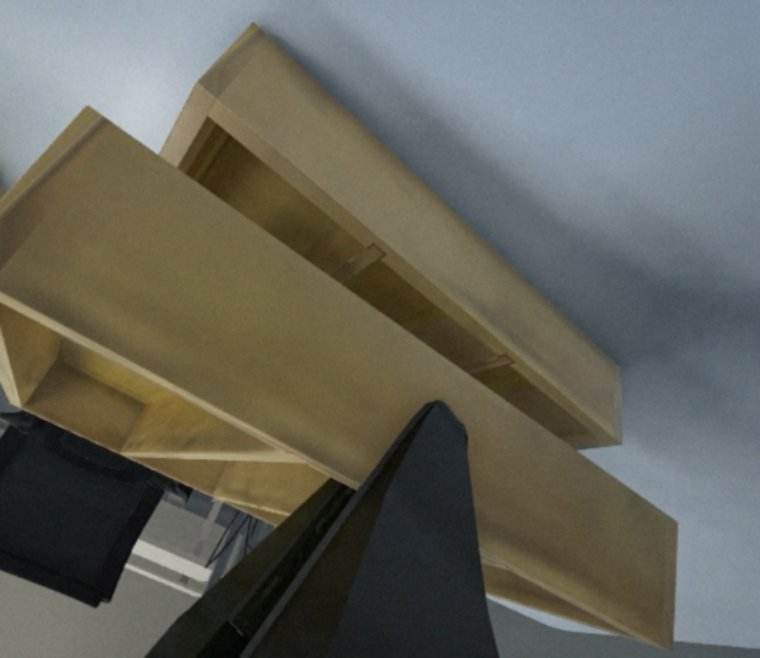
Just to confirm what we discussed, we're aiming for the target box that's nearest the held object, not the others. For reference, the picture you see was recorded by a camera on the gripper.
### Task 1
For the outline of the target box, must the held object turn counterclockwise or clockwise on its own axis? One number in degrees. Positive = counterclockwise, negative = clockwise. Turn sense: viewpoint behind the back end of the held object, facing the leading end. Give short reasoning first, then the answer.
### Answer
Across its leading end, its midline runs from (58, 290) to (425, 495)
Matched to the target box, that would run from (58, 288) to (422, 495)
So it's rolled about 1° counterclockwise
So: -1
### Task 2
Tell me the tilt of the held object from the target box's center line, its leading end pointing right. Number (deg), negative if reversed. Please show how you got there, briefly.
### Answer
Leading end at (270, 408)
30 mm back along its center line: (243, 467)
If it were straight, that would be at (245, 465)
The difference has a component of 0.7 px left
At about 2.2 px/mm, that's 0.7 / 2.2 = 0.3 mm
Its back end leans asin(0.3 / 30) = 1° that way, so its leading end points right
So: 1
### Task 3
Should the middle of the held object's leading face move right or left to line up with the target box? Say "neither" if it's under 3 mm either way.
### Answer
neither
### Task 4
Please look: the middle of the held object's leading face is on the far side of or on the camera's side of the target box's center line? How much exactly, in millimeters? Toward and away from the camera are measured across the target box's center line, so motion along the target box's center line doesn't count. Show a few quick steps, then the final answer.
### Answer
Leading end at (270, 408), target box at (276, 383)
Gap along the axis ≈ 23.1 mm
Pushed straight on, it lands at (287, 369)
Its miss has a component of 17.5 px towards the camera
Scale that way ≈ 0.84 px/mm
Offset = 17.5 / 0.84 = 20.8 mm
So: 20.8 mm to the camera's side
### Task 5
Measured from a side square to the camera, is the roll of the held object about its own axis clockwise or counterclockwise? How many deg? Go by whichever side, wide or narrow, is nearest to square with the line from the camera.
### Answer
20° clockwise
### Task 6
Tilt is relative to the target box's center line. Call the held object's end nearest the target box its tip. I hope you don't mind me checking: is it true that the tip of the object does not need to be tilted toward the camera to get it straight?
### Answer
Yes
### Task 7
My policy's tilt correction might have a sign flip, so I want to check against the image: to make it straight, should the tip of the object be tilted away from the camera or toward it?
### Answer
The tip should be tilted away from the camera.
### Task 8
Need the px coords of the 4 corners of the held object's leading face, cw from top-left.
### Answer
(87, 103), (679, 522), (315, 483), (50, 347)
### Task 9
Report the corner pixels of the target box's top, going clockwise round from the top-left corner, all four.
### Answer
(195, 79), (624, 445), (303, 485), (59, 345)
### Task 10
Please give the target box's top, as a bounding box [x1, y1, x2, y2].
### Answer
[59, 79, 624, 485]
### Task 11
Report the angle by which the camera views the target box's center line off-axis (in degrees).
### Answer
65
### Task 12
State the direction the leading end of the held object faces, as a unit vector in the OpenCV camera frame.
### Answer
[0.36, -0.83, 0.43]
